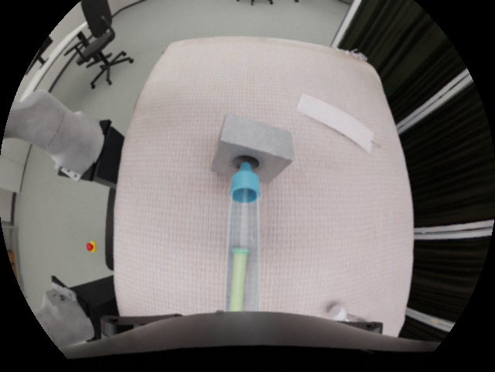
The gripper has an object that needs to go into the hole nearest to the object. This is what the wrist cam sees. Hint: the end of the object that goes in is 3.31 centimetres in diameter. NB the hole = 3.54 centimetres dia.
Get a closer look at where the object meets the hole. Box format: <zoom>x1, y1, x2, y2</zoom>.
<zoom>180, 120, 310, 250</zoom>
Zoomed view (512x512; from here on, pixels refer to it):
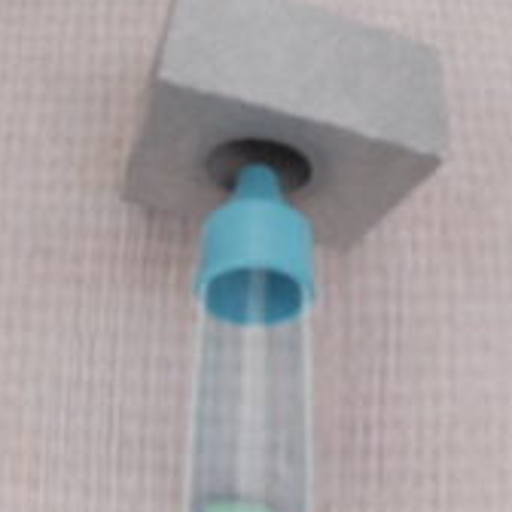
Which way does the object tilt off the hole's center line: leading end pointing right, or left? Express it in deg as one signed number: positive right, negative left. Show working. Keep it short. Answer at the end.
Leading end at [257, 174]
50 mm back along its center line: [253, 303]
If it were straight, that would be at [244, 319]
The difference has a component of 7.5 px right
At about 3.48 px/mm, that's 7.5 / 3.48 = 2.2 mm
Its back end leans asin(2.2 / 50) = 3° that way, so its leading end points left
=> -3
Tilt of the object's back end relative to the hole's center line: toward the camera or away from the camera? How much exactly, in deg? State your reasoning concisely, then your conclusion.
If it were straight, the object would be seen about 58° from end-on
It's seen about 46° from end-on
Its back end leans 58 - 46 = 12° toward the camera, so its leading end points away from the camera
=> Toward, 12 degrees
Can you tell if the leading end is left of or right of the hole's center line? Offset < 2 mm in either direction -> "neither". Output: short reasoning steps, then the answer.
Leading end at [257, 174], hole at [257, 169]
Gap along the axis ≈ 1.7 mm
Pushed straight in, it lands at [258, 170]
Its miss has a component of 0.6 px right
Scale that way ≈ 3.06 px/mm
Offset = 0.6 / 3.06 = 0.2 mm
=> neither
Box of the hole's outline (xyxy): [203, 138, 311, 196]
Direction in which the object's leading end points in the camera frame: [0.01, -0.80, 0.60]
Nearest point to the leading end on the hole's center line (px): [257, 173]
